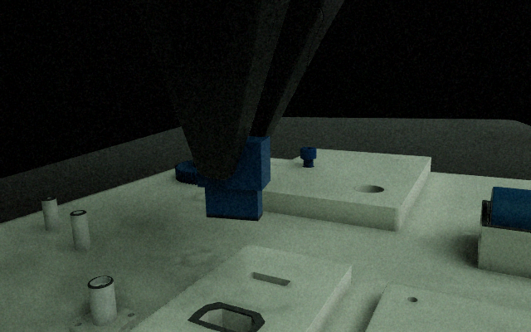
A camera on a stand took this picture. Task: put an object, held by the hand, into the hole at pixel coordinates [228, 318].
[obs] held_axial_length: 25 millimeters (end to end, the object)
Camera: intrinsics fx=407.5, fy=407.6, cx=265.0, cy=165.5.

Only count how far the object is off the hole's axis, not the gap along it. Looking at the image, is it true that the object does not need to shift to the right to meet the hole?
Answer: Yes
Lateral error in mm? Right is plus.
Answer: 4 mm
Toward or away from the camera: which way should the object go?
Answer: Toward the camera
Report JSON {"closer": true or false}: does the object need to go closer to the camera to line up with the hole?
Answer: {"closer": true}
